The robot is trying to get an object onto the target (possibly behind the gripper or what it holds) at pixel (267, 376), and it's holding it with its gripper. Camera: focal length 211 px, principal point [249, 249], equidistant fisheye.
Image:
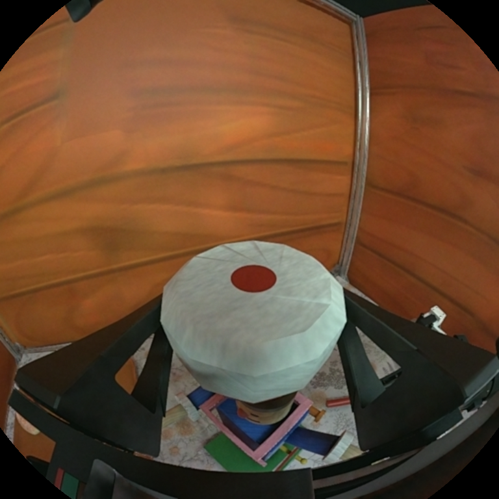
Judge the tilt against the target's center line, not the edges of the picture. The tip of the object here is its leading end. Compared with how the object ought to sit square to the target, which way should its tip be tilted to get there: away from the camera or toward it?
Toward it
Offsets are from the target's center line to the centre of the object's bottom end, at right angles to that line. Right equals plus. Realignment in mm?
9.6 mm
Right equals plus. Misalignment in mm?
-9.6 mm
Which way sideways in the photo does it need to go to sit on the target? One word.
right
